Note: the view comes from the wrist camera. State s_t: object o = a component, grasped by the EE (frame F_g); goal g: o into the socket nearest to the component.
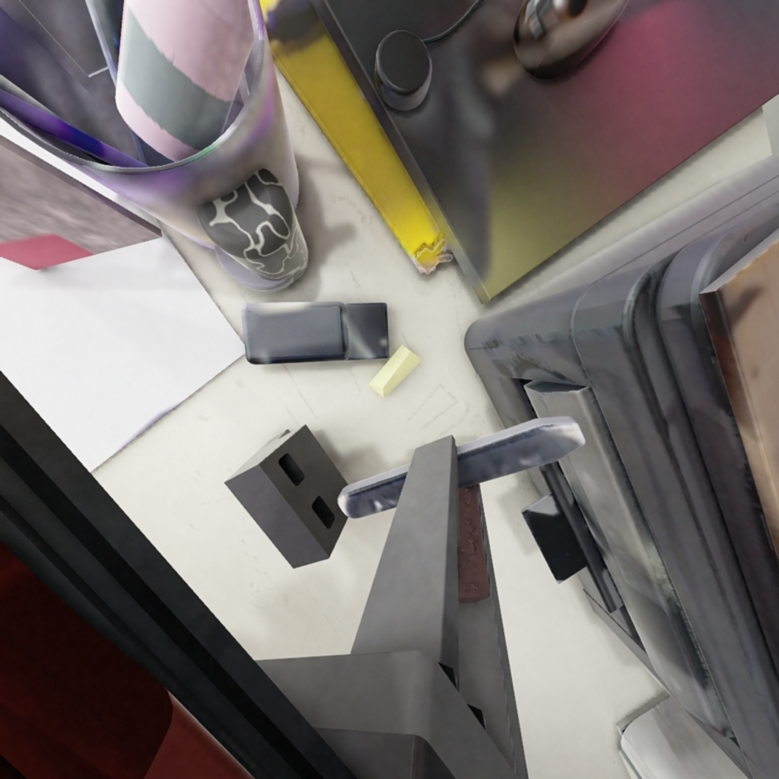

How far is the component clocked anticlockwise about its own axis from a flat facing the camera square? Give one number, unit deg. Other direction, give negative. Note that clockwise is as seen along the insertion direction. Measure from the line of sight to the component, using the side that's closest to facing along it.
33
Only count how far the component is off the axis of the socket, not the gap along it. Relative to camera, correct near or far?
Far
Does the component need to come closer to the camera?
No.
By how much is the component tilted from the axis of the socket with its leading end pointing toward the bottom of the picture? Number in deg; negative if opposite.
-2
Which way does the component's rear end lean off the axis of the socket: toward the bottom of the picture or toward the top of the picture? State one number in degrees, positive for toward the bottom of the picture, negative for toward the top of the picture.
2
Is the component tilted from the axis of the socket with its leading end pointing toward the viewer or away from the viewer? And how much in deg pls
1 deg away
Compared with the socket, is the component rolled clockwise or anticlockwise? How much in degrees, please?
1 deg clockwise
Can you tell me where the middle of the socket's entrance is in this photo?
[323, 512]
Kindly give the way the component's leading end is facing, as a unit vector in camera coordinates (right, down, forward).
[-0.83, 0.41, 0.37]
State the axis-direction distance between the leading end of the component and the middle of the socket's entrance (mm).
18.4
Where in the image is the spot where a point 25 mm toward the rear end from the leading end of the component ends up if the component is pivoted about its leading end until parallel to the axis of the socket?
[378, 491]
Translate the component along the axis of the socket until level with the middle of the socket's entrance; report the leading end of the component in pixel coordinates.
[320, 513]
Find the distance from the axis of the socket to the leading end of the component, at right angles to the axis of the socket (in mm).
3.2
